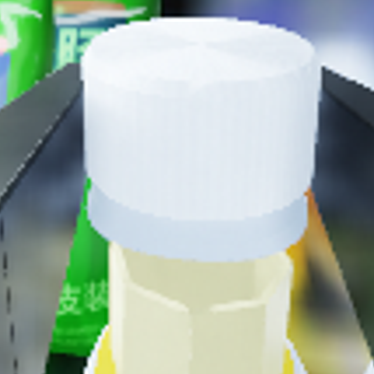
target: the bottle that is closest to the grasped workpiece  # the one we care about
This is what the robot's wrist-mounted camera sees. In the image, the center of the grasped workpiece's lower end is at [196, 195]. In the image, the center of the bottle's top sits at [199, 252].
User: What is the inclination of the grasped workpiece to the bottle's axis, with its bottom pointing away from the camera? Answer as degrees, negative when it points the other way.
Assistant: 0
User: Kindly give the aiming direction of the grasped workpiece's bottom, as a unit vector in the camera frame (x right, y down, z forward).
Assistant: [0.00, 0.96, 0.28]
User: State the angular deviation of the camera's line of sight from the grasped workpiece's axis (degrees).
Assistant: 60 degrees
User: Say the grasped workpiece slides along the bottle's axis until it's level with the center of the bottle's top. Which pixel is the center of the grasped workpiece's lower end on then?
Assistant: [194, 251]
